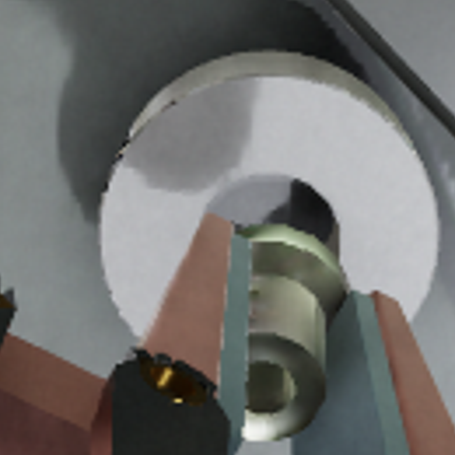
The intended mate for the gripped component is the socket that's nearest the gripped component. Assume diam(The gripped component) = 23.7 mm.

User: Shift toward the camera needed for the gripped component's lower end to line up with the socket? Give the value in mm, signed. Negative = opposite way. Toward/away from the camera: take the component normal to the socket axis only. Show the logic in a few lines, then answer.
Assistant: Leading end at (269, 300), socket at (268, 242)
Gap along the axis ≈ 31.2 mm
Pushed straight in, it lands at (267, 234)
Its miss has a component of 8.3 px toward the camera
Scale that way ≈ 5.5 px/mm
Offset = 8.3 / 5.5 = 1.5 mm
Answer: -1.5
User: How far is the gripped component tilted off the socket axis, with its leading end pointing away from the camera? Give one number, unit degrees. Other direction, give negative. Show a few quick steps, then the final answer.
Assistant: If it were straight, the gripped component would be seen about 21° from end-on
It's seen about 25° from end-on
Its back end leans 25 - 21 = 4° away from the camera, so its leading end points toward the camera
Answer: -4
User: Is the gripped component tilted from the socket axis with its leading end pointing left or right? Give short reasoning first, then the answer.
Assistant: Leading end at (269, 300)
20 mm back along its center line: (263, 362)
If it were straight, that would be at (271, 355)
The difference has a component of 7.9 px left
At about 7.65 px/mm, that's 7.9 / 7.65 = 1.0 mm
Its back end leans asin(1.0 / 20) = 3° that way, so its leading end points right
Answer: right
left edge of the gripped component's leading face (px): (187, 300)
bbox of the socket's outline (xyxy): [196, 173, 340, 308]
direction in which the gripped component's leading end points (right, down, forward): [0.03, -0.19, 0.98]
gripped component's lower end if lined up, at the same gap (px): (270, 309)
